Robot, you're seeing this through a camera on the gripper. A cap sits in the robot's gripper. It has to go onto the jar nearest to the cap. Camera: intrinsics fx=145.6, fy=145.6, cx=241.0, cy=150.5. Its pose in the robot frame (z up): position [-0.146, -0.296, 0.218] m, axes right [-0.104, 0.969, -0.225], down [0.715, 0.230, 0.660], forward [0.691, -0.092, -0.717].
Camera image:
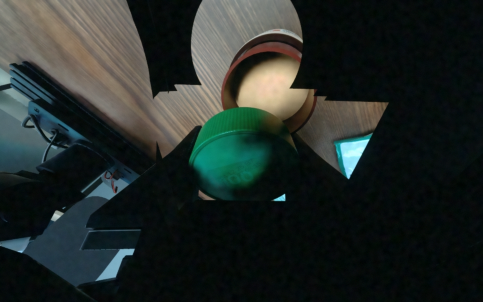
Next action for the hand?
Swing the cap's tail end 12° to the left and 4° further from the camera, pivoting on its leading end. Shift the cap 4.8 mm to the right and 33.0 mm nearer to the camera. Then slide it straight on.

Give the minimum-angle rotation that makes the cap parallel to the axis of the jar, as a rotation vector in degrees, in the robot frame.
[12, 4, 0]

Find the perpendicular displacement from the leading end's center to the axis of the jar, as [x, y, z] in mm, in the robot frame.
[-32.5, 7.3, 0.0]

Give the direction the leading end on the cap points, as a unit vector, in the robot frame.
[0.06, -0.21, -0.97]

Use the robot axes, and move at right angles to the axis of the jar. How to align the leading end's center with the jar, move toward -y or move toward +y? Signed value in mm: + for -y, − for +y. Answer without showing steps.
-7.3

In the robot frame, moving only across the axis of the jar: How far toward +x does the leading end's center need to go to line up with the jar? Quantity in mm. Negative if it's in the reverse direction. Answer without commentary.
-32.5

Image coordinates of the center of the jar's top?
[265, 103]

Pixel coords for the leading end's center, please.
[244, 151]

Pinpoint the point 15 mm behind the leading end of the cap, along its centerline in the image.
[244, 166]

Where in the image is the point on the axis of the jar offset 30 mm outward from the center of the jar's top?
[258, 130]

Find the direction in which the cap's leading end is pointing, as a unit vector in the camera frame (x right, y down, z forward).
[0.01, -0.65, 0.76]

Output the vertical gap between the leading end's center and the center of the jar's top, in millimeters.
12.6

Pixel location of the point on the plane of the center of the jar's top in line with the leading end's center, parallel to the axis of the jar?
[247, 140]
